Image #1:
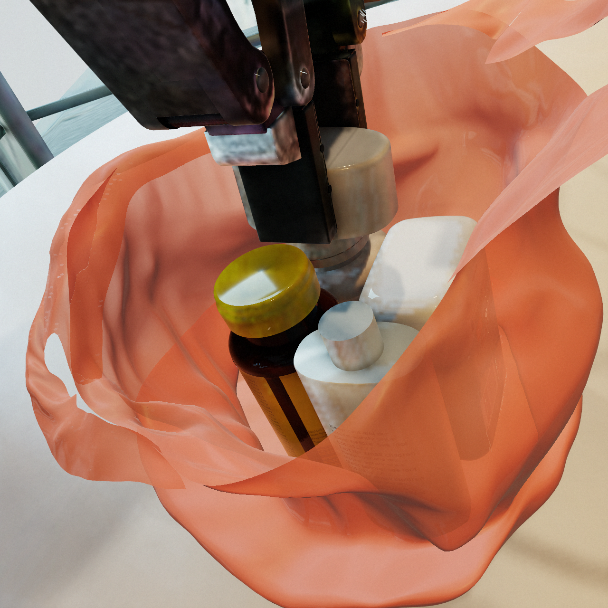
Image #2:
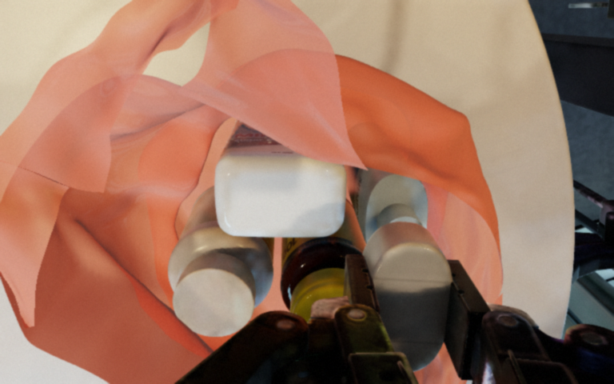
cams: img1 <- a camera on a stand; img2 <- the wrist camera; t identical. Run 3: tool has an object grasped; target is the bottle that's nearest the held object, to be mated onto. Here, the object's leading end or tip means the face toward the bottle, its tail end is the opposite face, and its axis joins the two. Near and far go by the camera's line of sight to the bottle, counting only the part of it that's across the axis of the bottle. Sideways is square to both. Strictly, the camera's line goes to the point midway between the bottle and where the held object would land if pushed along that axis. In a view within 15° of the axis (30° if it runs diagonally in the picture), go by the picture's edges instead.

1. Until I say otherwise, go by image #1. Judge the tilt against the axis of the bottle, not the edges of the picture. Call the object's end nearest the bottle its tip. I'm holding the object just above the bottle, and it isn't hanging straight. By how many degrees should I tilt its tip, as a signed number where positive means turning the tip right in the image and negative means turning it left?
7°
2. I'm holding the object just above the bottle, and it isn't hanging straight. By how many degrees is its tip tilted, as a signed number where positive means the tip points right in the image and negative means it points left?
-7°
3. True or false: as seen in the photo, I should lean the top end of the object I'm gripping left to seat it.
True
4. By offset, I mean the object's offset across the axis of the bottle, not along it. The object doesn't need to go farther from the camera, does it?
No, it doesn't.
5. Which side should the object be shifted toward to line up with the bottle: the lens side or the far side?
the lens side
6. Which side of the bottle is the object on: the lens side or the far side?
the far side
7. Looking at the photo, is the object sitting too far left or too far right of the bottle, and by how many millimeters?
Too far right, 4.5 mm
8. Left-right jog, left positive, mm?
4.5 mm
